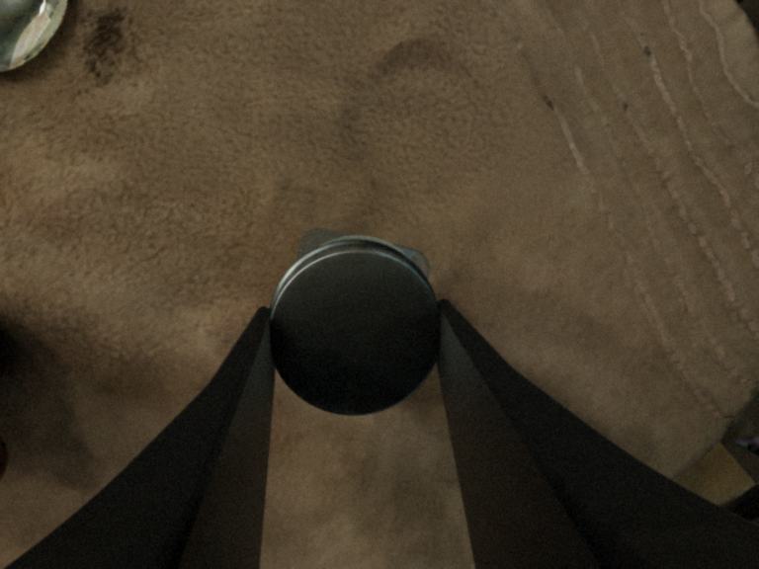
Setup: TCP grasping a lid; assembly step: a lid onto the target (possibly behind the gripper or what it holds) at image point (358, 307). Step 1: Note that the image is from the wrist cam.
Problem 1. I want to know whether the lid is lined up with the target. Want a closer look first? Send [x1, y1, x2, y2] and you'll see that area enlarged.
[190, 140, 540, 490]
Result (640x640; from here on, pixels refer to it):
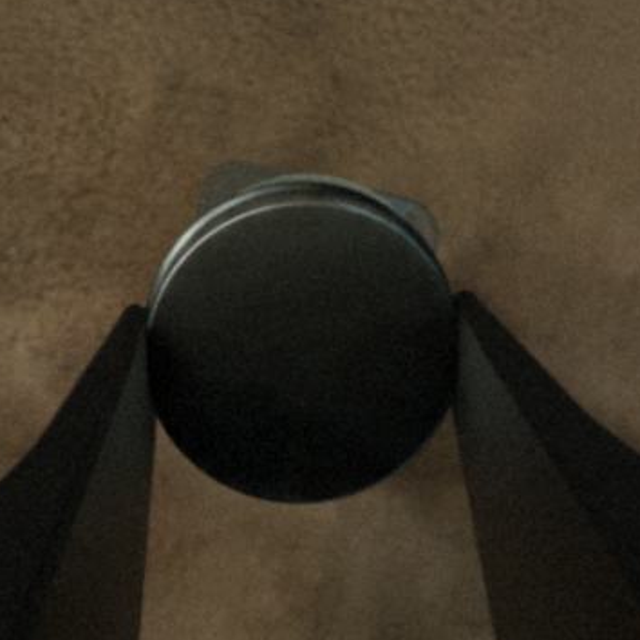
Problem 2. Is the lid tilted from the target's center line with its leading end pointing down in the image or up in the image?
Up
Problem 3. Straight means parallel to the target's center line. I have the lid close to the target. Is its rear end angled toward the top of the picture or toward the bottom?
Bottom
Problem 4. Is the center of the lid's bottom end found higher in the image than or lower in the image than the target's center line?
Lower
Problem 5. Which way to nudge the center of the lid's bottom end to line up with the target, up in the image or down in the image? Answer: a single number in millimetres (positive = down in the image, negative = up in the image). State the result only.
-4
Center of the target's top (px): [307, 305]
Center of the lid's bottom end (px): [301, 335]
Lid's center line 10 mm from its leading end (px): [304, 357]
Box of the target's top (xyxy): [173, 174, 438, 438]
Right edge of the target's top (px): [440, 305]
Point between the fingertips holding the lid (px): [293, 313]
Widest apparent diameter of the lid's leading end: 311 px
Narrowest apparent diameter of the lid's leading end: 297 px
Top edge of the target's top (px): [307, 171]
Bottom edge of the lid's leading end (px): [300, 480]
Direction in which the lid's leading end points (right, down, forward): [-0.08, -0.21, 0.97]
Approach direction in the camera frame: [-0.08, -0.01, 1.00]
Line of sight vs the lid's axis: 17 deg
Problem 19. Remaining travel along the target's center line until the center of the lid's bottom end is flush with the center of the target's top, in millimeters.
Hard to tell when looking along the axis: roughly 0 to 9 mm. A side view would help.
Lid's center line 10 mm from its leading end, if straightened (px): [304, 341]
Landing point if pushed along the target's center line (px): [300, 332]
